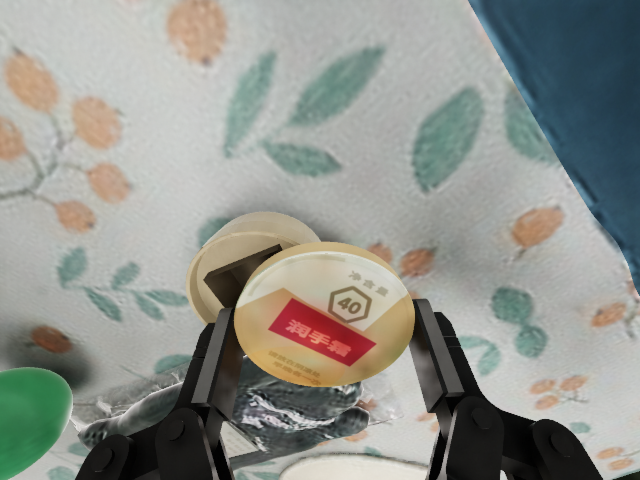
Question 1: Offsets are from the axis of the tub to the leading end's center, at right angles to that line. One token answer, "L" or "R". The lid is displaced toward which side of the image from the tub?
R
